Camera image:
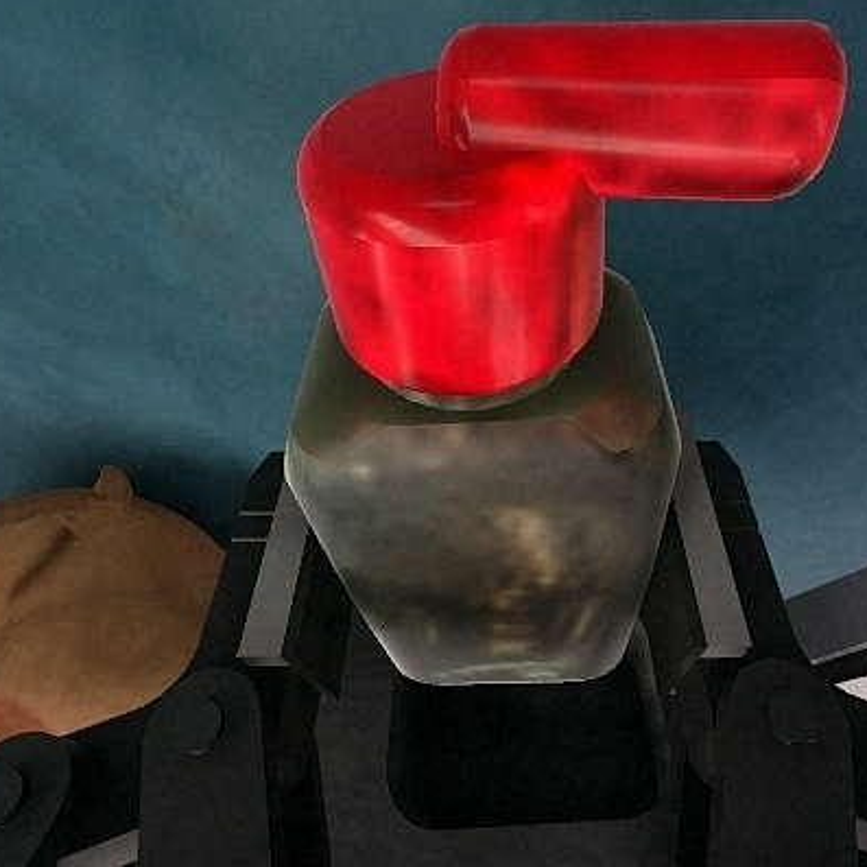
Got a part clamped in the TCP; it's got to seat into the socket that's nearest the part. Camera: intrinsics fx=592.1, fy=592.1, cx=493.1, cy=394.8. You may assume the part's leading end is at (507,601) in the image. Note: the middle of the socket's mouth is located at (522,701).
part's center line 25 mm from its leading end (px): (499,544)
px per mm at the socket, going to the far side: 5.6
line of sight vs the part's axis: 22.5°
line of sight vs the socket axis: 15.4°
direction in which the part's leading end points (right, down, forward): [0.07, 0.66, 0.75]
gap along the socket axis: 0.52 cm
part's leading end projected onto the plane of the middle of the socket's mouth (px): (509,611)
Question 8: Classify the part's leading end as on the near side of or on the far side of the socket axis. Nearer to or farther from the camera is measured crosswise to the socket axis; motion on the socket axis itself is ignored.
far side
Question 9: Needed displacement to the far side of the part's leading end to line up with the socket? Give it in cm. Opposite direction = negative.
-1.77
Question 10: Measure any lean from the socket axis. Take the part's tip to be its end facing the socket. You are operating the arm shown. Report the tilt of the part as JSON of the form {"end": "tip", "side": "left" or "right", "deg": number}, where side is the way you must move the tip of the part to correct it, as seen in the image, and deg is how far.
{"end": "tip", "side": "right", "deg": 3.3}
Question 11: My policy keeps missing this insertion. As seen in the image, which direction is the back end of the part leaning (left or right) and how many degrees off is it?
Right, 3.3 degrees
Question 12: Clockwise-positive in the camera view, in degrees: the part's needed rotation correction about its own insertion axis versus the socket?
-1.8°
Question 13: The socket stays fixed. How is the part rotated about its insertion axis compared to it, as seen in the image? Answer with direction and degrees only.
clockwise 1.8 degrees
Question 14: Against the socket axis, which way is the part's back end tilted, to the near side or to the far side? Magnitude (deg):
1.3° to the near side
